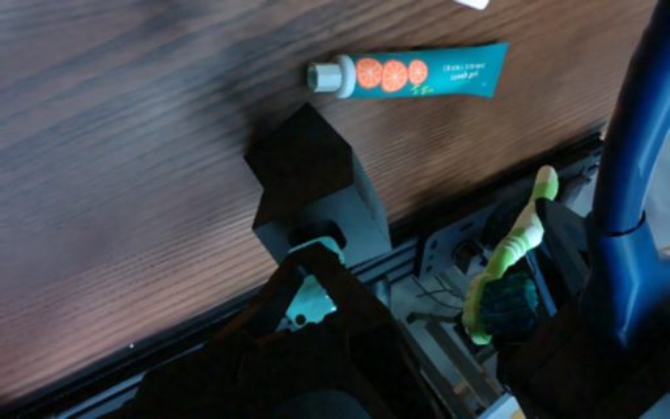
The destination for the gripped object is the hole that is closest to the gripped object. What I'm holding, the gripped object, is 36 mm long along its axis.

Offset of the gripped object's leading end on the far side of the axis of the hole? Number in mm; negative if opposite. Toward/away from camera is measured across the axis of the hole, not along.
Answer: 4.7
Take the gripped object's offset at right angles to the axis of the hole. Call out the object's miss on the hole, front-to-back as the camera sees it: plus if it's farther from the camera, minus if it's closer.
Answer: +4.7 mm
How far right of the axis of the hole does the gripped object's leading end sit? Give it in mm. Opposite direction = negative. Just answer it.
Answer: -0.2
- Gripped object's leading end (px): [316, 252]
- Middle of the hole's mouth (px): [317, 241]
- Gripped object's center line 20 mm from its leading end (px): [314, 282]
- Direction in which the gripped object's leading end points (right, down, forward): [0.00, -0.52, 0.86]
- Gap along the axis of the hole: 1.9 mm
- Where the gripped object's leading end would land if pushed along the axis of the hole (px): [316, 250]
